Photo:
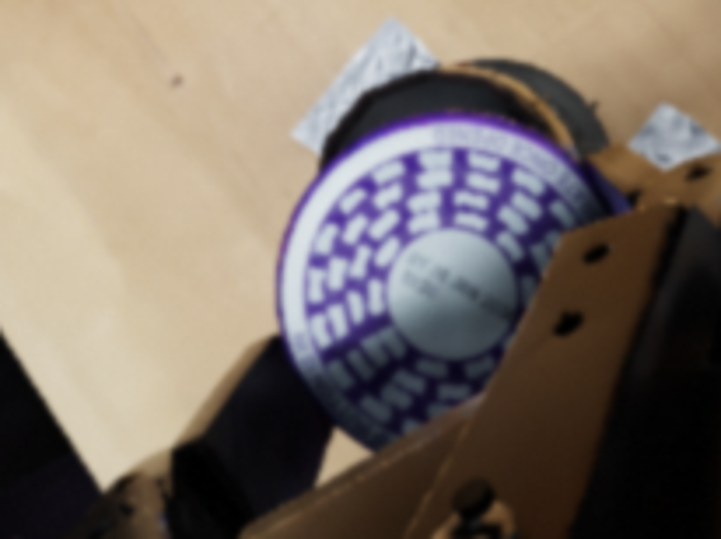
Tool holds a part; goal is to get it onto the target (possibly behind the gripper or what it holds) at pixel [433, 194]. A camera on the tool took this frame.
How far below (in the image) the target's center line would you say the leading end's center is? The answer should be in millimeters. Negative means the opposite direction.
16
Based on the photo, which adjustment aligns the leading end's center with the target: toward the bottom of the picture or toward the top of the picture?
Up
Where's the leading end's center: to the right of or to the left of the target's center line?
Right
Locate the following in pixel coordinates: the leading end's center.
[453, 284]
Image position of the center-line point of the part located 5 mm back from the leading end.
[452, 290]
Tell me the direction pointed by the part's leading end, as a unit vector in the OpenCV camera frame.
[0.09, -0.02, 1.00]
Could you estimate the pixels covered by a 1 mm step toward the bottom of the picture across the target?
4.2
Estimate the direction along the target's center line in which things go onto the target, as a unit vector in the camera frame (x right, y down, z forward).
[0.18, 0.05, 0.98]
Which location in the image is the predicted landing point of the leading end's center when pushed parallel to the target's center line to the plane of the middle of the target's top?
[471, 263]
